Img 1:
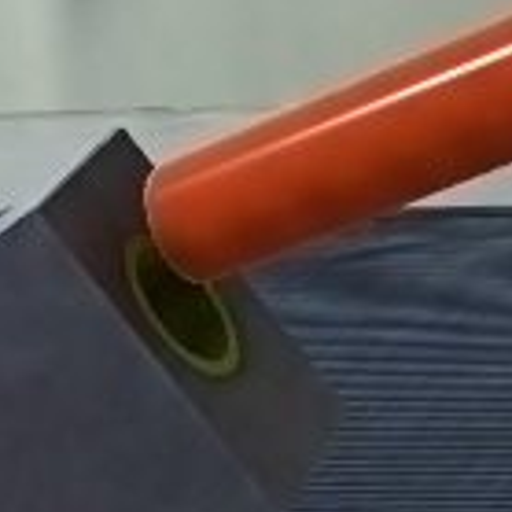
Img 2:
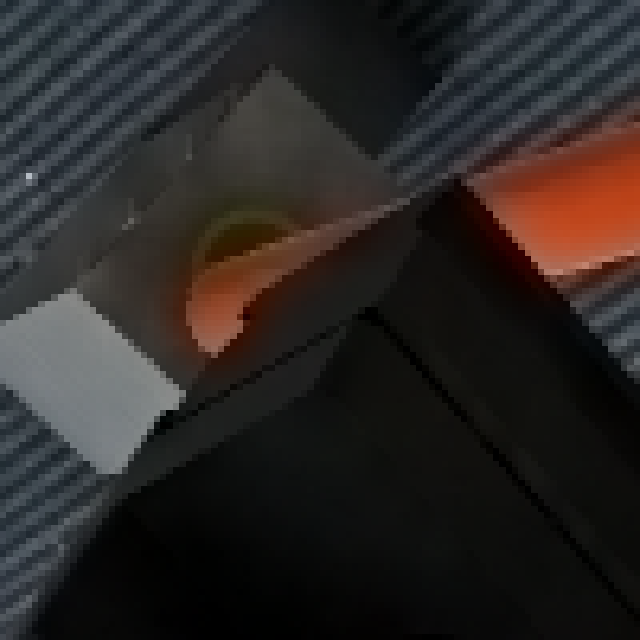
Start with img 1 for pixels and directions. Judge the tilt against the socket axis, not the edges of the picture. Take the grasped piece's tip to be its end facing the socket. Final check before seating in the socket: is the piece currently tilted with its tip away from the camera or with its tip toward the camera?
It is tilted with its tip 6.6° away from the camera.

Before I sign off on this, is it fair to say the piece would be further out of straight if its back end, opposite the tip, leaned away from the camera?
No

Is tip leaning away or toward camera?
away

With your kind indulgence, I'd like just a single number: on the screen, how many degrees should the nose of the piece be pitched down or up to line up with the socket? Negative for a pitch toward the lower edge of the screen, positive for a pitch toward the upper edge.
-12.3°

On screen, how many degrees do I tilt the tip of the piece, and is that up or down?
12.3°, down

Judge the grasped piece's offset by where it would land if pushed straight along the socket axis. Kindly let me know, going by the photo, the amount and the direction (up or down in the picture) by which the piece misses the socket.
Up, 4.2 mm
